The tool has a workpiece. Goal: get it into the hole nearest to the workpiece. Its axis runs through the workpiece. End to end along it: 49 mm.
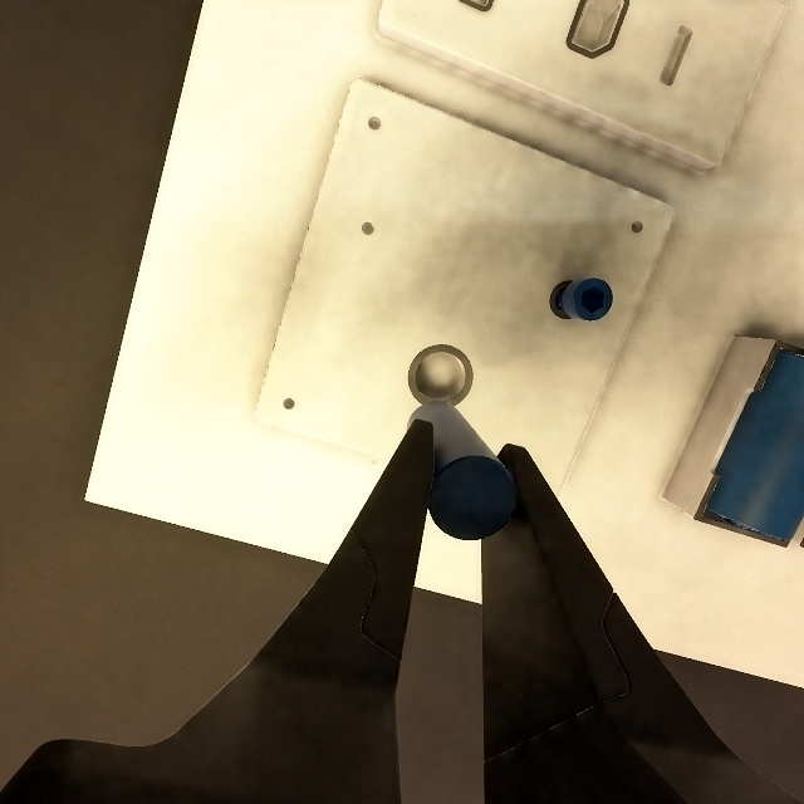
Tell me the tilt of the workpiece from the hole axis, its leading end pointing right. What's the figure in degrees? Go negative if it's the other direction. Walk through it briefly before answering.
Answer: Leading end at [435, 429]
30 mm back along its center line: [454, 465]
If it were straight, that would be at [456, 466]
The difference has a component of 2.0 px left
At about 4.62 px/mm, that's 2.0 / 4.62 = 0.4 mm
Its back end leans asin(0.4 / 30) = 1° that way, so its leading end points right
Final answer: 1

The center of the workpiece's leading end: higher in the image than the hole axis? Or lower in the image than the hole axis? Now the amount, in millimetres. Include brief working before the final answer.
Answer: Leading end at [435, 429], hole at [440, 377]
Gap along the axis ≈ 35.1 mm
Pushed straight in, it lands at [420, 402]
Its miss has a component of 25.0 px down in the image
Scale that way ≈ 2.92 px/mm
Offset = 25.0 / 2.92 = 8.6 mm
Final answer: Lower, 8.6 mm

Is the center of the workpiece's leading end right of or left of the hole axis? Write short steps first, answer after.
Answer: Leading end at [435, 429], hole at [440, 377]
Gap along the axis ≈ 35.1 mm
Pushed straight in, it lands at [420, 402]
Its miss has a component of 20.0 px left
Scale that way ≈ 2.95 px/mm
Offset = 20.0 / 2.95 = 6.8 mm
Final answer: Left

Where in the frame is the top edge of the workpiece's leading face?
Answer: [436, 400]

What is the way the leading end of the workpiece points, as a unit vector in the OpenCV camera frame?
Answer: [-0.07, -0.20, 0.98]

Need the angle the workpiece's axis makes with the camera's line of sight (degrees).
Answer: 17°

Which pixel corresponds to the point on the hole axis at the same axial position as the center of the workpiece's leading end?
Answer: [461, 398]

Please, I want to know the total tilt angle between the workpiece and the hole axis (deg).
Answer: 1°
